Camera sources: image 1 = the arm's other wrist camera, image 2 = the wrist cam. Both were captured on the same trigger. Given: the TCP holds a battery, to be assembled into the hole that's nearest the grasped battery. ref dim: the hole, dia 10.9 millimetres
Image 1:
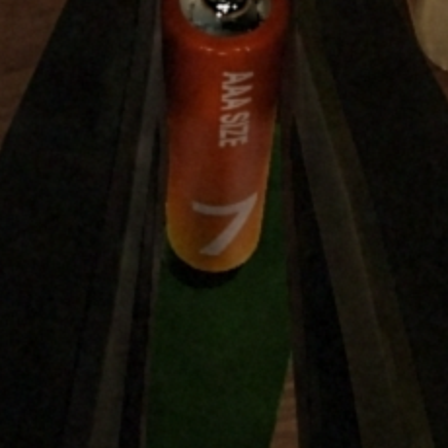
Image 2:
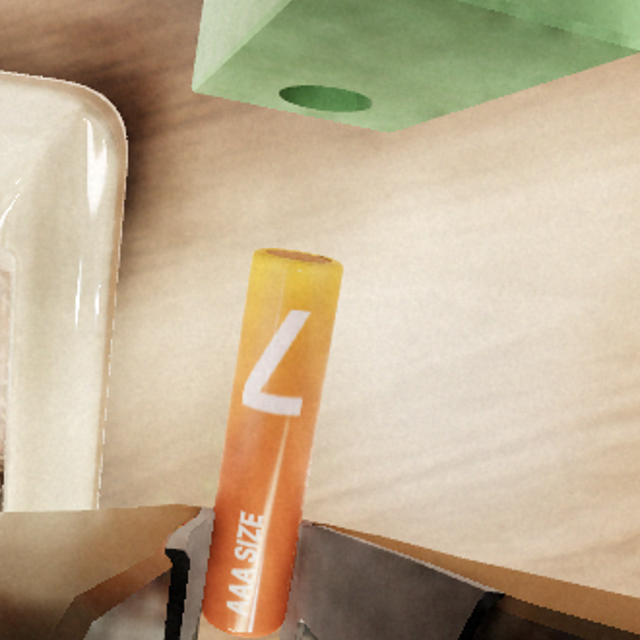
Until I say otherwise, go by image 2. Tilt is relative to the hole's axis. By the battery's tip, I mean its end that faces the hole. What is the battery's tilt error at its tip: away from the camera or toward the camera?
The tip is off by 10° toward the camera.
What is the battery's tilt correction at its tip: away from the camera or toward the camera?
The tip needs 10° away from the camera.
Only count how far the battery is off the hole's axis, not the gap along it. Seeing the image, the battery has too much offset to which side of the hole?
The left
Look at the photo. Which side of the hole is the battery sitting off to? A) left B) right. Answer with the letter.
A
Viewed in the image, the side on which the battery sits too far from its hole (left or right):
Left
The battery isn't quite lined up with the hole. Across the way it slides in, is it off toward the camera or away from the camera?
toward
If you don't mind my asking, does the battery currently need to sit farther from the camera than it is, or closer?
farther
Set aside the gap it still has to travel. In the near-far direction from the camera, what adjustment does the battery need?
Move it farther from the camera.
